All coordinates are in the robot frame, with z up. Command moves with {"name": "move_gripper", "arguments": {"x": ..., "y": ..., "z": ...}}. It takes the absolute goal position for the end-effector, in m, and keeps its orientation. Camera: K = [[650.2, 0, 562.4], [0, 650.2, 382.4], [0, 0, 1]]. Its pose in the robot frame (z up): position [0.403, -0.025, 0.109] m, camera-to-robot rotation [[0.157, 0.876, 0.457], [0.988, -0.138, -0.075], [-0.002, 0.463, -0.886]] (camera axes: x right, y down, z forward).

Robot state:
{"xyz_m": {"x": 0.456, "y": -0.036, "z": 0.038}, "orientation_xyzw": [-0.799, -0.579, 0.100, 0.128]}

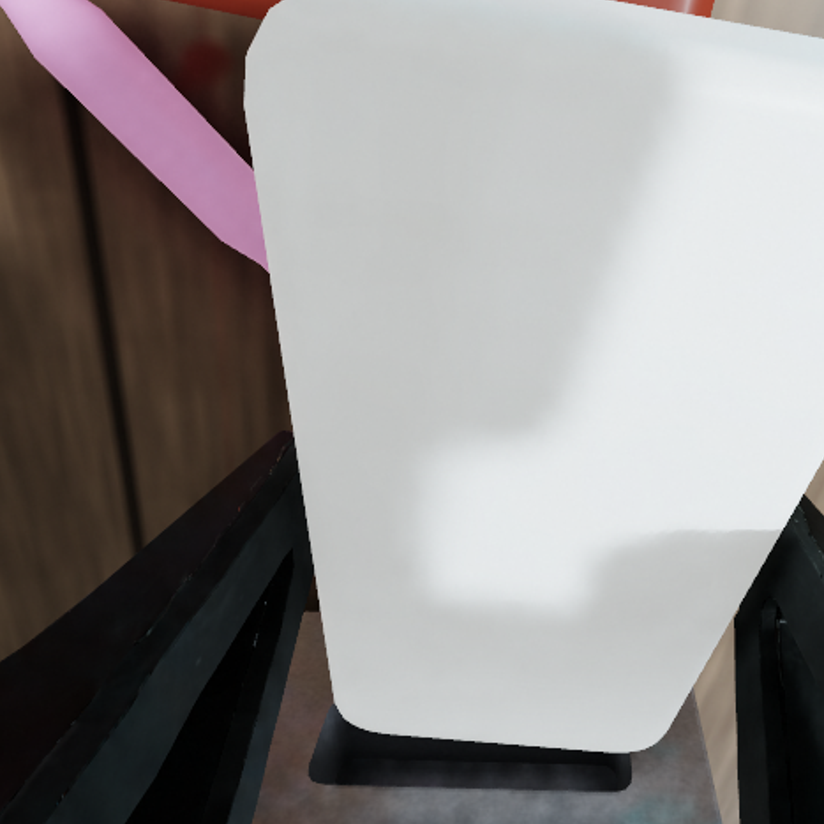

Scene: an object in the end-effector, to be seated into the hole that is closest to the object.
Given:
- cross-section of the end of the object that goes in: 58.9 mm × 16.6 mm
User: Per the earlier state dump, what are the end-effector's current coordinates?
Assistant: {"x": 0.456, "y": -0.036, "z": 0.038}
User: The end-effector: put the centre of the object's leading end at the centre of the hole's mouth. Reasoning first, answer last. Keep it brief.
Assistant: Now at {"x": 0.456, "y": -0.036, "z": 0.038}
Move by {"x": 0.007, "y": -0.007, "z": 0.003}
x: 0.456 + 0.007 = 0.463
y: -0.036 - 0.007 = -0.043
z: 0.038 + 0.003 = 0.041
=> {"name": "move_gripper", "arguments": {"x": 0.463, "y": -0.043, "z": 0.041}}
